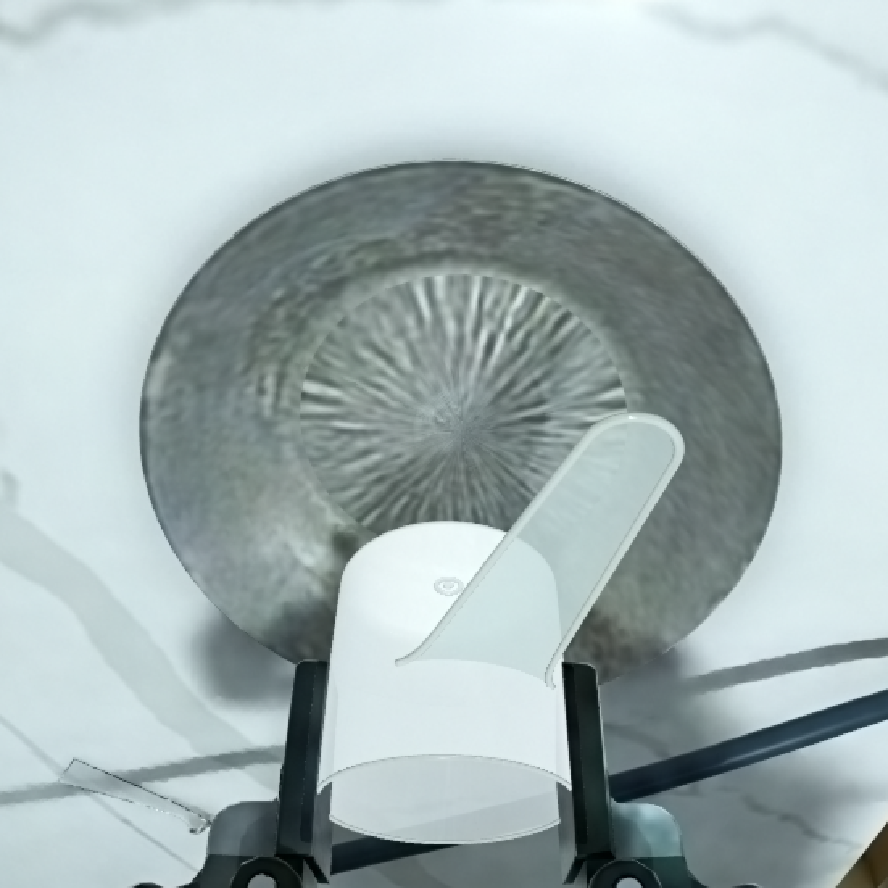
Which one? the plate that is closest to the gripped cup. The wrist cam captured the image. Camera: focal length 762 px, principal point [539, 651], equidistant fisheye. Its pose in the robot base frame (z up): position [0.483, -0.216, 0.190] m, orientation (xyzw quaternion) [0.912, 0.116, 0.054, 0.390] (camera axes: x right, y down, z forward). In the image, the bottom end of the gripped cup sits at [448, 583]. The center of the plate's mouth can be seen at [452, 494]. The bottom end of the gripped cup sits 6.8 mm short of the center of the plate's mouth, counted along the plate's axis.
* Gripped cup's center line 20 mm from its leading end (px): [446, 667]
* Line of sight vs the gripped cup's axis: 54.5°
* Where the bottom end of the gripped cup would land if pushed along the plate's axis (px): [451, 563]
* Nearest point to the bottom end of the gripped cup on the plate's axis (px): [449, 514]

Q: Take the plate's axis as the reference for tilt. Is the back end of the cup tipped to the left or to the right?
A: right

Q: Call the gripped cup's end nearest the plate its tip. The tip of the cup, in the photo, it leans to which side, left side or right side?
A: left

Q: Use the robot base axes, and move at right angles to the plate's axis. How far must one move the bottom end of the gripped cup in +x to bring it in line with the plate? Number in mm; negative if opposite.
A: -3.0

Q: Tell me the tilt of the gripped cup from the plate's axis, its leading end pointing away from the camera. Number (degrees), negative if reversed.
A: -12.7

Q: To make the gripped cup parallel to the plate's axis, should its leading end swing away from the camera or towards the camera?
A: Away

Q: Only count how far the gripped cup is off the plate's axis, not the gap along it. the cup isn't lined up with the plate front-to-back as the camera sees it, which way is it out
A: back, away from the camera

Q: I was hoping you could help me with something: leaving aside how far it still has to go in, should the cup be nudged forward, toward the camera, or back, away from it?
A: forward

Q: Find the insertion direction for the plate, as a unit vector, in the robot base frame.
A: [0.00, 0.00, -1.00]

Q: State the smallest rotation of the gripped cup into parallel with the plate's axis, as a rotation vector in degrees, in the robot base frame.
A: [-12, -6, 0]

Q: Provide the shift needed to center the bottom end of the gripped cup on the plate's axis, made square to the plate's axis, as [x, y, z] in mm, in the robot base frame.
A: [-3.0, 17.8, 0.0]
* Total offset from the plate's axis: 18.0 mm
